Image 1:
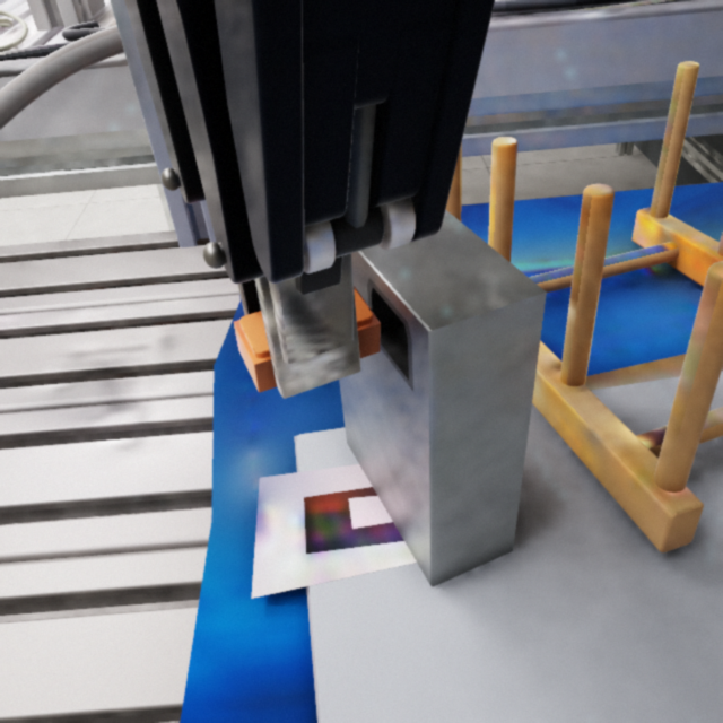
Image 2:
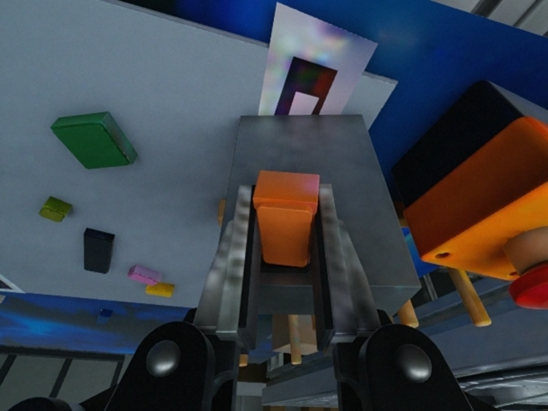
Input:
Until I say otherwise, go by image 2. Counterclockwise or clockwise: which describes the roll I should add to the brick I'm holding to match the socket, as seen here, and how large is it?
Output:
Counterclockwise, 7.3°.

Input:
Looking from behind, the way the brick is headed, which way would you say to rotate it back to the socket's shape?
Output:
Counterclockwise.

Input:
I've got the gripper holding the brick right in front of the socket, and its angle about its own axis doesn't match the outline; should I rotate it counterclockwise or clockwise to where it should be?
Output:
Rotate it 7.3° counterclockwise.

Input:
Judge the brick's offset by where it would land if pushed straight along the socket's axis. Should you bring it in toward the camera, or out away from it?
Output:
Out away from it

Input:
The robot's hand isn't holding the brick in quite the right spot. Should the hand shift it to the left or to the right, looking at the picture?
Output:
It should shift it to the left.

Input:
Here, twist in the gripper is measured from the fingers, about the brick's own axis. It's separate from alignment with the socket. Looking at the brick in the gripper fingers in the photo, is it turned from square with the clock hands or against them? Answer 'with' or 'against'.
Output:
with

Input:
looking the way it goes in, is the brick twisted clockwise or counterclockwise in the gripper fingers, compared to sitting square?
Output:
clockwise
